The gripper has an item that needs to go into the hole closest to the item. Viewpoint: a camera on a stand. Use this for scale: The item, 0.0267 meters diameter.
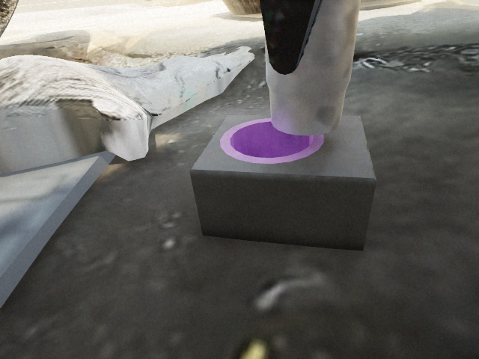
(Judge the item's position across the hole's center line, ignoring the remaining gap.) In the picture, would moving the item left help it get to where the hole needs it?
Yes
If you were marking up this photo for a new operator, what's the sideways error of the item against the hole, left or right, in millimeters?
Right, 12 mm
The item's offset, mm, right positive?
12 mm
